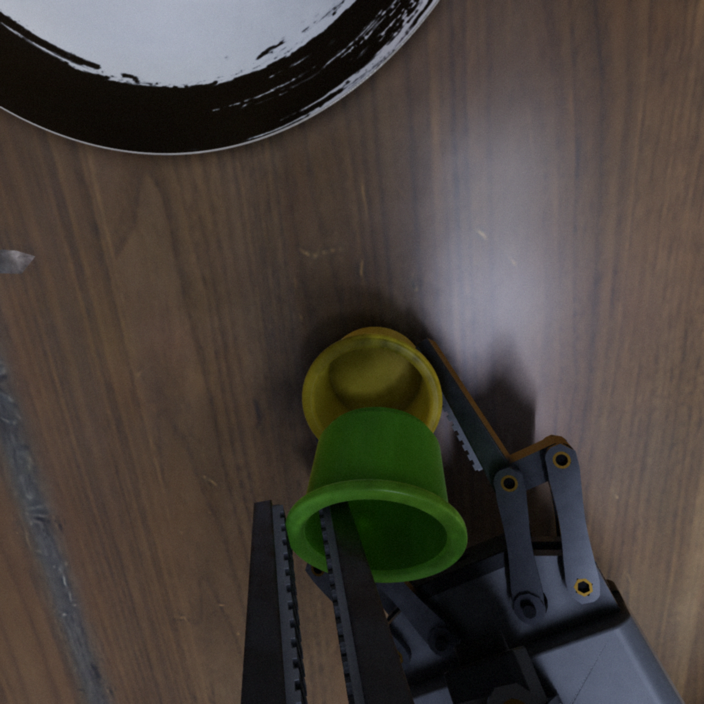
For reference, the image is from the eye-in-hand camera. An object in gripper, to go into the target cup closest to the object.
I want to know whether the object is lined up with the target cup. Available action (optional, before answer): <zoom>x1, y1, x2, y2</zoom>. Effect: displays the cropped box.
<zoom>180, 300, 500, 620</zoom>
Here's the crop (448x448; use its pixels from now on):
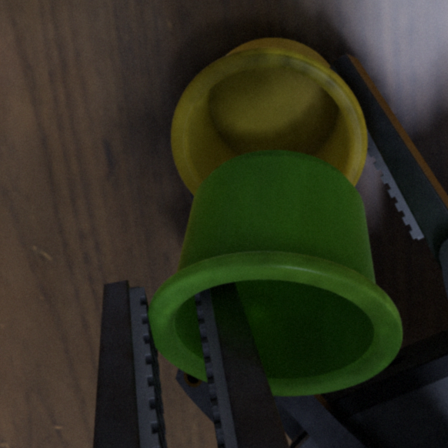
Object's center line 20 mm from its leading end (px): (275, 276)
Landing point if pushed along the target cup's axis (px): (281, 145)

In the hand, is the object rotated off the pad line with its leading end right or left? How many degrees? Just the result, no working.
14.9° right
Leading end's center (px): (278, 201)

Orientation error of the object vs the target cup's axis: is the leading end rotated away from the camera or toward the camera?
Toward

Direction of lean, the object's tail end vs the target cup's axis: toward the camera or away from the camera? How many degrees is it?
22.3° away
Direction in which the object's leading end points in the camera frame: [0.07, -0.65, 0.75]
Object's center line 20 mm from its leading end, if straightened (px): (275, 249)
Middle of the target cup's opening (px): (267, 145)
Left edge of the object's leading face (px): (201, 196)
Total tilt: 22.3°
